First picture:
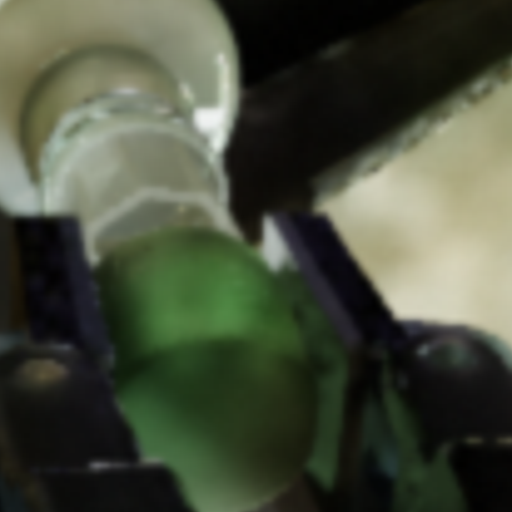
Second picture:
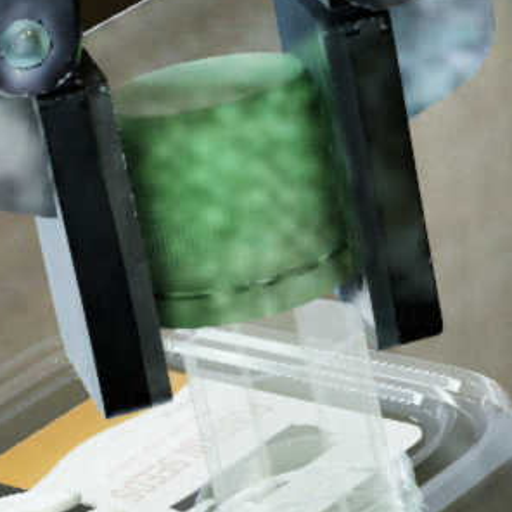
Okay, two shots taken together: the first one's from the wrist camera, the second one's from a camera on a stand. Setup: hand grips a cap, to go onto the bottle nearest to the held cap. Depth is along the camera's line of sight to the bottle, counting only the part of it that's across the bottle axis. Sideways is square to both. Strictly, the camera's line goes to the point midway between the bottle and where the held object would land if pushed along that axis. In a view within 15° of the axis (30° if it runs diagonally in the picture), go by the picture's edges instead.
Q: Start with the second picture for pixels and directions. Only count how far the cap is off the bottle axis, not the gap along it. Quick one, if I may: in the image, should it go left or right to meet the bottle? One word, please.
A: right
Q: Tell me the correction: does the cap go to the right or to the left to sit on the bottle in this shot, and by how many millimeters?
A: To the right, 2.0 millimeters
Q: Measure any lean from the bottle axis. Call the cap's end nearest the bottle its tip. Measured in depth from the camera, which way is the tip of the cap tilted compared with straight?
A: Toward the camera
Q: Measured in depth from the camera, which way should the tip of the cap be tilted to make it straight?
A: Away from the camera
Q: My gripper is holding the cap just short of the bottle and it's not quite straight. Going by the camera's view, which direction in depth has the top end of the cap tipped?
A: Away from the camera
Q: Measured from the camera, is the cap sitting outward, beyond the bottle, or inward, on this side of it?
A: Outward
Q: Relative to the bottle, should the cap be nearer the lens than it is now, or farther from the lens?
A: Nearer
